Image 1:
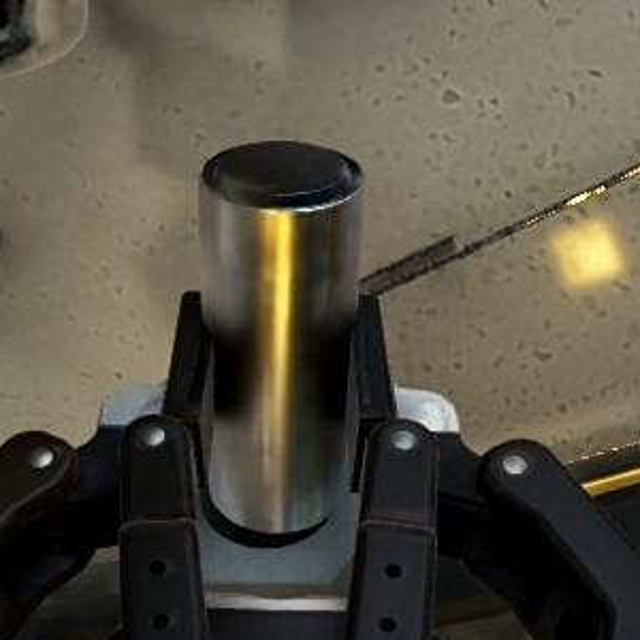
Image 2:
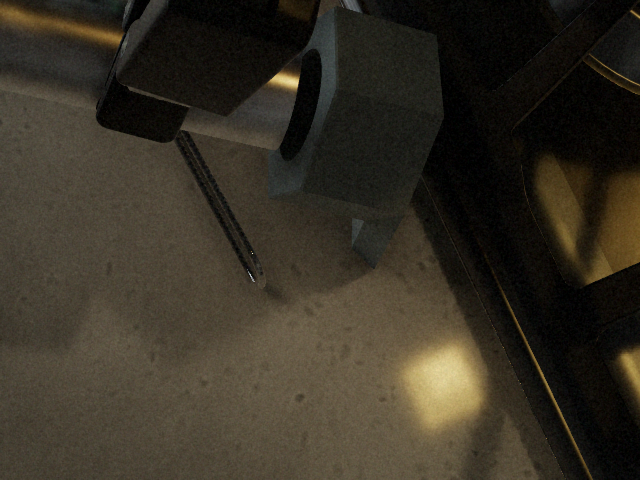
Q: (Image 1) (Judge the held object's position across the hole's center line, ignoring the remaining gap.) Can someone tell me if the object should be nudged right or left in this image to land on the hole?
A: It should be nudged left.
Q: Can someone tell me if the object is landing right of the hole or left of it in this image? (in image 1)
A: It's landing right of it.
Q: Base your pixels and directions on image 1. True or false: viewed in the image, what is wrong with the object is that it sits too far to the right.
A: True
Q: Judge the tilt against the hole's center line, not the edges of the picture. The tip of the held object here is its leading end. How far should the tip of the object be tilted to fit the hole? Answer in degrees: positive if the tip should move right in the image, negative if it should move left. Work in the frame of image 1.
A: +4°
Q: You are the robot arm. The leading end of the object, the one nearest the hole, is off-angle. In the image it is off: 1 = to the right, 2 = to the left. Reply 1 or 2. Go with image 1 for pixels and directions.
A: 2
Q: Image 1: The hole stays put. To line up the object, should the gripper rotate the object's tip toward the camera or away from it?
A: Rotate the tip 5° away from the camera.
